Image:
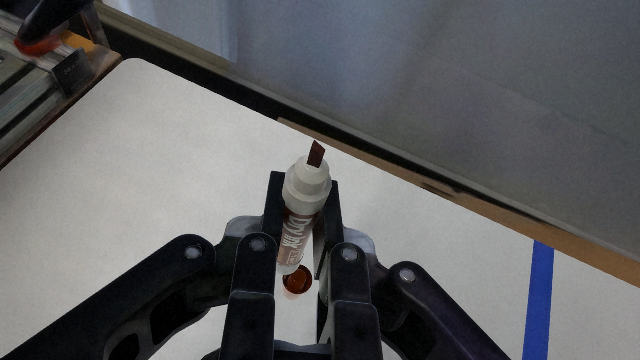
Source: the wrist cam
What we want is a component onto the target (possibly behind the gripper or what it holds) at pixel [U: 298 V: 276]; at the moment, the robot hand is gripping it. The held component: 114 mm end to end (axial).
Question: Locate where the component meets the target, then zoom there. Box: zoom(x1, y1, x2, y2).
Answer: zoom(220, 210, 320, 310)
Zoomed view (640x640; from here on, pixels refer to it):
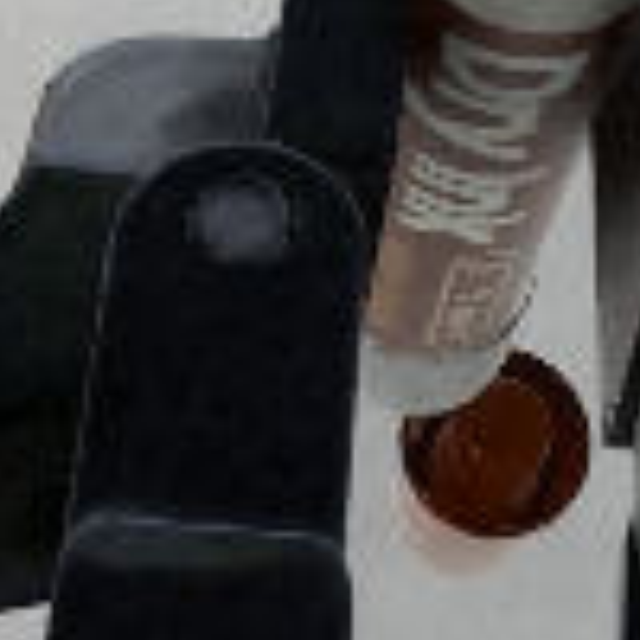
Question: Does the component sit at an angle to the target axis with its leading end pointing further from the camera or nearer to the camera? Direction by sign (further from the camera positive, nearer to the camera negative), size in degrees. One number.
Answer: +1
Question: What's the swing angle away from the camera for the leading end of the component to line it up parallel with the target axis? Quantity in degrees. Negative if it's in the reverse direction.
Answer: -1
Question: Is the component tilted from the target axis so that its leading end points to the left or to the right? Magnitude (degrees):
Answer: 0°
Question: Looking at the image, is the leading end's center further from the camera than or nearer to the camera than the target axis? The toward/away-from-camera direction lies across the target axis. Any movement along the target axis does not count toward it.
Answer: Further
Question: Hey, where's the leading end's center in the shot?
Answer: [412, 316]
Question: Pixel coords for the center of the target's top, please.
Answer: [504, 423]
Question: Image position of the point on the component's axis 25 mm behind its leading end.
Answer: [441, 220]
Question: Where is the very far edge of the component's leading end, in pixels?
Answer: [449, 226]
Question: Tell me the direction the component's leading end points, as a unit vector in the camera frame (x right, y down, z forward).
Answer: [-0.18, 0.49, 0.86]
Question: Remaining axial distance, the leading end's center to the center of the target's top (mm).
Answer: 8.4 mm
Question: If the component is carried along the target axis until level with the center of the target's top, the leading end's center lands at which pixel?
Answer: [403, 345]
